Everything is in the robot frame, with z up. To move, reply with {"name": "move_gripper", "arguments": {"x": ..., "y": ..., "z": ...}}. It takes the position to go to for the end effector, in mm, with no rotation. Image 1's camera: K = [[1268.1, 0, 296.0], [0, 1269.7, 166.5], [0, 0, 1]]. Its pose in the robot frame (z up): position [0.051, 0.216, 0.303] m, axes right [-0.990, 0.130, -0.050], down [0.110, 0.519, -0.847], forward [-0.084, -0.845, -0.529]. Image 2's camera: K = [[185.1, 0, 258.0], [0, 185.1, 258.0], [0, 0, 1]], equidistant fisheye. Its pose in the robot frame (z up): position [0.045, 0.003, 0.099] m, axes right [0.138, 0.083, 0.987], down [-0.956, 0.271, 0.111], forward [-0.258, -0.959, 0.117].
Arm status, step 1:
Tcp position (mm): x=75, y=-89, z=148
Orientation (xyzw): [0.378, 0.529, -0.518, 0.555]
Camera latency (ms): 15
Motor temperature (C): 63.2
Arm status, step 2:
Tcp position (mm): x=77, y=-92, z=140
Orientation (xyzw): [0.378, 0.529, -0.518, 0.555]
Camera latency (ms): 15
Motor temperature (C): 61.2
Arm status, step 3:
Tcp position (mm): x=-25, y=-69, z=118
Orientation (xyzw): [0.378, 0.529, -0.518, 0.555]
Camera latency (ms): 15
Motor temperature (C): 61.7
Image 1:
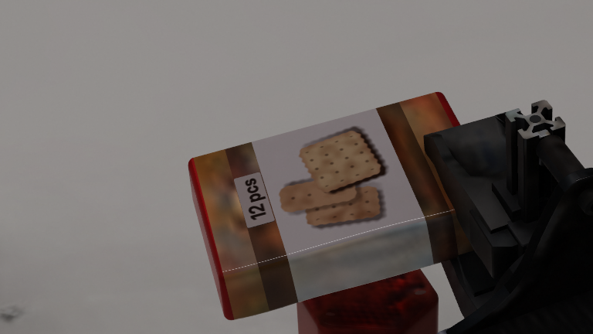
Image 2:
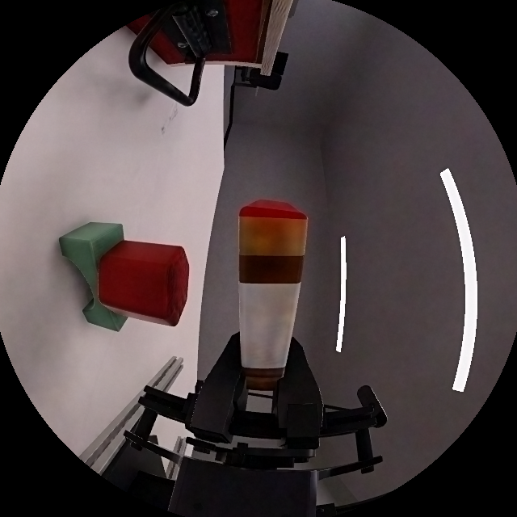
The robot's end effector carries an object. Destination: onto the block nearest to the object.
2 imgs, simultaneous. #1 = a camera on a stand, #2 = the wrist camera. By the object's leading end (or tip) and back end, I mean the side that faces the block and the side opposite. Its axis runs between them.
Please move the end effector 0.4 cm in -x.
{"name": "move_gripper", "arguments": {"x": -29, "y": -69, "z": 118}}

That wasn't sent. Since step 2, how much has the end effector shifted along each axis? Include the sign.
x=-102, y=23, z=-22
